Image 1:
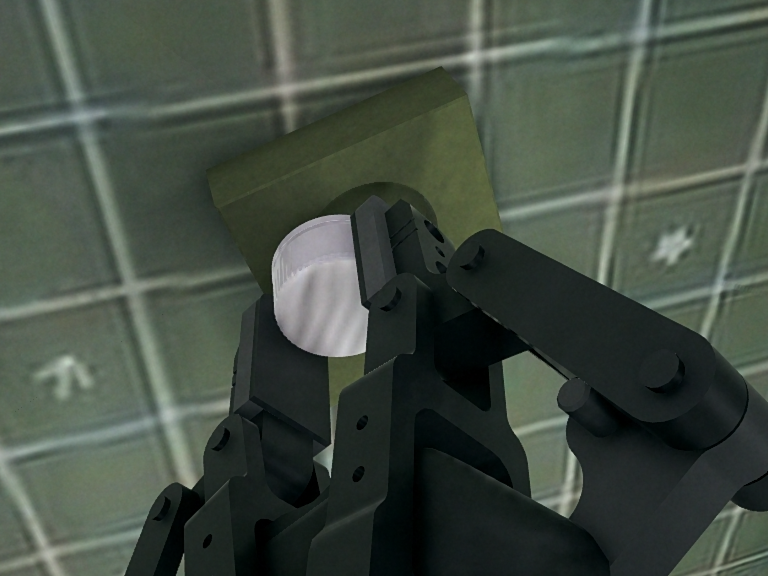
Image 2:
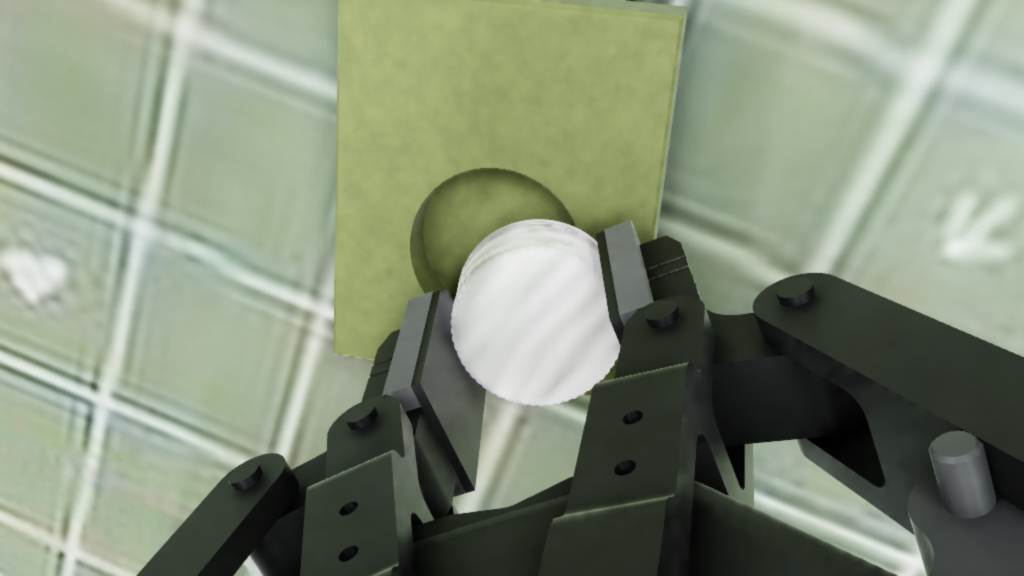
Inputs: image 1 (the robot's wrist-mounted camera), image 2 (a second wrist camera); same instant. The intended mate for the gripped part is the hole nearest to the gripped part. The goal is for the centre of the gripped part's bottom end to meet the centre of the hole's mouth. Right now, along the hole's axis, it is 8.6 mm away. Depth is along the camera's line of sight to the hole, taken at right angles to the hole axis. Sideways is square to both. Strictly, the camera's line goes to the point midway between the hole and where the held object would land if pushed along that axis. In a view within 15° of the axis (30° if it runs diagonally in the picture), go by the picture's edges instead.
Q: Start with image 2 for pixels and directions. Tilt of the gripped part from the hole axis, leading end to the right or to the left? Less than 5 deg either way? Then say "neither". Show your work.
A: Leading end at (539, 296)
10 mm back along its center line: (538, 317)
If it were straight, that would be at (529, 315)
The difference has a component of 7.9 px to the right
At about 5.46 px/mm, that's 7.9 / 5.46 = 1.4 mm
Its rear end leans asin(1.4 / 10) = 8° that way, so its leading end points to the left
Answer: Left
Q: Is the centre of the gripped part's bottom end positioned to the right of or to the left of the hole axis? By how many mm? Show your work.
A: Leading end at (539, 296), hole at (494, 254)
Gap along the axis ≈ 8.6 mm
Pushed straight in, it lands at (546, 281)
Its miss has a component of 59.0 px to the right
Scale that way ≈ 5.0 px/mm
Offset = 59.0 / 5.0 = 11.8 mm
Answer: Right, 11.8 mm
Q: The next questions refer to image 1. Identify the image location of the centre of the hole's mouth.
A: (373, 243)
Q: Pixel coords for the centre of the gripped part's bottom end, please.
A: (336, 267)
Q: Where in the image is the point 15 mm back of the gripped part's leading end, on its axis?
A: (342, 307)
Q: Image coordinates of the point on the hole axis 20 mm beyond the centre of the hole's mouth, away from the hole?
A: (396, 288)
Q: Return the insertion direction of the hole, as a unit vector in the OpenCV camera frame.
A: [-0.29, -0.58, 0.76]
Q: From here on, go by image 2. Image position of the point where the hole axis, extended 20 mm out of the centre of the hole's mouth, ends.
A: (470, 288)
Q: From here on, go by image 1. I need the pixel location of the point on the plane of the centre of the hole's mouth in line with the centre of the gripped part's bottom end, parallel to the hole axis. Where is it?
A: (328, 248)
